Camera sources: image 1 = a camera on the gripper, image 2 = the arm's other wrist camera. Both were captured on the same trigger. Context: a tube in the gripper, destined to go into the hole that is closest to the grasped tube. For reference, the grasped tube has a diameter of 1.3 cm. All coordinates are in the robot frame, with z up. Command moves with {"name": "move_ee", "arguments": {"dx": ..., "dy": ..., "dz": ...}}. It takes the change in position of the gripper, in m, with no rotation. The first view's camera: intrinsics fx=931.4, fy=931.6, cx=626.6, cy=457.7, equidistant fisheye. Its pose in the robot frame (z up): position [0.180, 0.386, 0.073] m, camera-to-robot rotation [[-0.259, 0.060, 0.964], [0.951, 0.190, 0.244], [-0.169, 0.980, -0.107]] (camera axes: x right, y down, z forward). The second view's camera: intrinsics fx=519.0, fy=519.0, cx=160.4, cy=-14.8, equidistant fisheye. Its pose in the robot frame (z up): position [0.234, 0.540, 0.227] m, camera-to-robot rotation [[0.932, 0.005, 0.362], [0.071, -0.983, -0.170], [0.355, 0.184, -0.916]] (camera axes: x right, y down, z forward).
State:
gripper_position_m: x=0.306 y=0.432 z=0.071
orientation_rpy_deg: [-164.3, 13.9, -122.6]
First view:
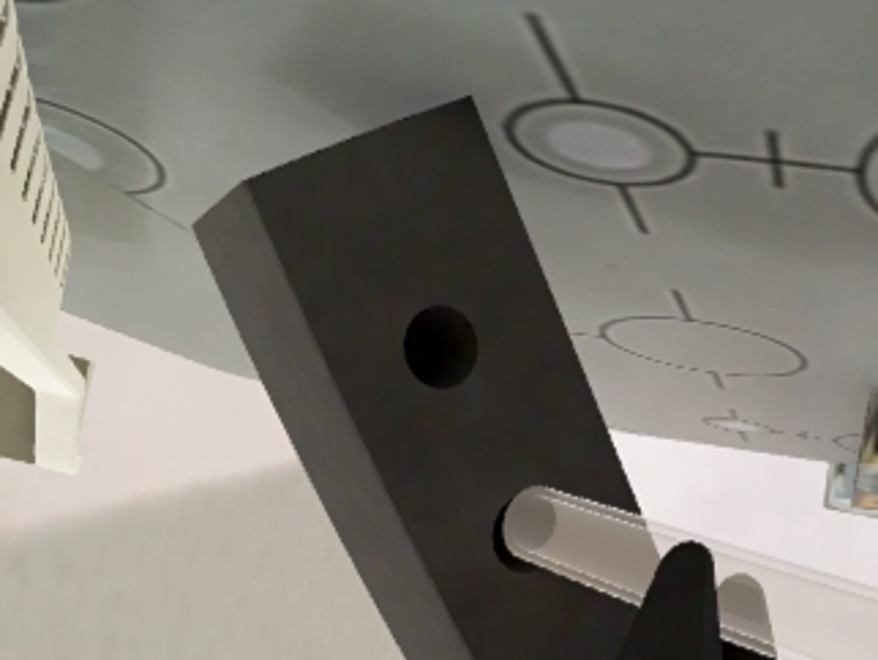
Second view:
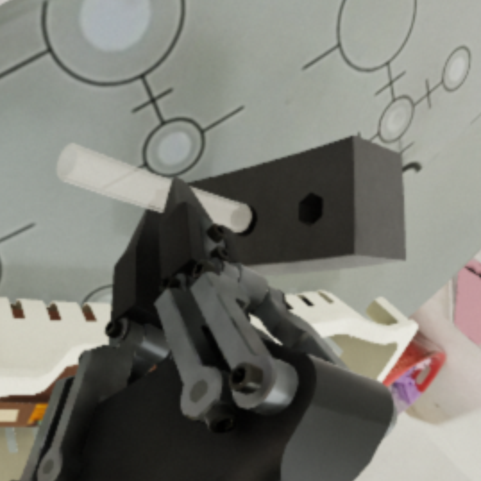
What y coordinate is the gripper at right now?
0.432
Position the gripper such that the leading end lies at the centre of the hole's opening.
{"name": "move_ee", "arguments": {"dx": 0.002, "dy": -0.001, "dz": 0.002}}
